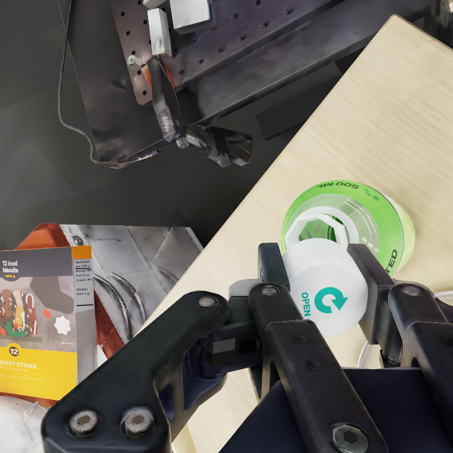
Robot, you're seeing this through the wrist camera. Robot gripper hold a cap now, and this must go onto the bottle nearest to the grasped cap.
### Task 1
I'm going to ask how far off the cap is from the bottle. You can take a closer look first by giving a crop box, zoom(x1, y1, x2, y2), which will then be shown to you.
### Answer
zoom(240, 170, 430, 360)
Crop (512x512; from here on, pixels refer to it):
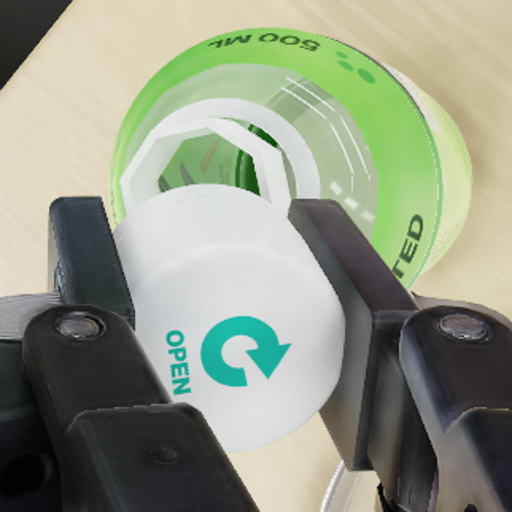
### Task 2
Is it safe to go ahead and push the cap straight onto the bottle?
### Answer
No. Tilt the cap's back end 24 degrees left and 19 degrees toward the top of the picture, pivoting on its leading end. Shift the cap 5.5 mm left and 11.6 mm toward the top of the picture. Then guide it straight on.
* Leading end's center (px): (200, 282)
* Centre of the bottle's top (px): (194, 195)
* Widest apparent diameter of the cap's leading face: 215 px
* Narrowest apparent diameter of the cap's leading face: 190 px
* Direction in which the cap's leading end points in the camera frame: [0.01, -0.32, 0.95]
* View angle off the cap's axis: 27 degrees
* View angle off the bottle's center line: 14 degrees
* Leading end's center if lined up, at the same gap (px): (161, 198)
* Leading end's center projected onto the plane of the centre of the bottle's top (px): (230, 271)
